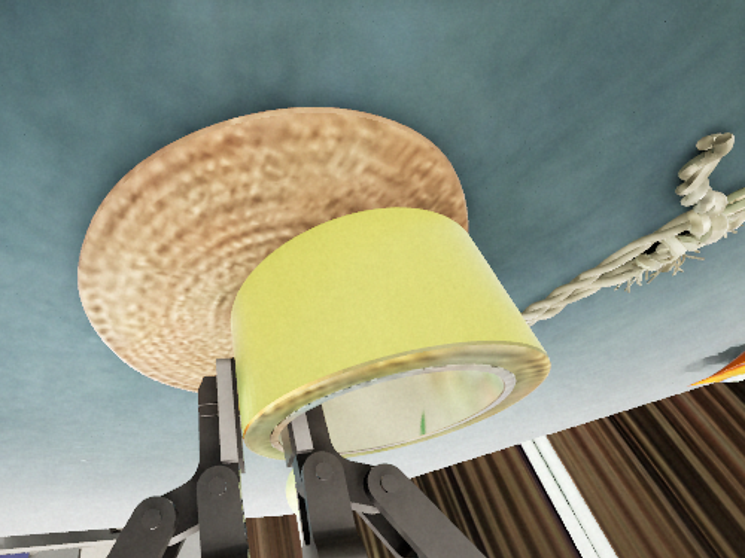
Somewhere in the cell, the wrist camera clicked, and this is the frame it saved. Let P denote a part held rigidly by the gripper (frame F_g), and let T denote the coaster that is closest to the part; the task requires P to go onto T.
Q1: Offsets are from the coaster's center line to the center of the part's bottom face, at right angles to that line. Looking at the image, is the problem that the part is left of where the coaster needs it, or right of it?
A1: It's right of it.
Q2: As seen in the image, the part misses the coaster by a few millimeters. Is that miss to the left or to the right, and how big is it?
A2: To the right, 27.3 mm
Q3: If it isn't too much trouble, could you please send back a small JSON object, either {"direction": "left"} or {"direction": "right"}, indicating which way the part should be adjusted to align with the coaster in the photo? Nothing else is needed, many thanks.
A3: {"direction": "left"}
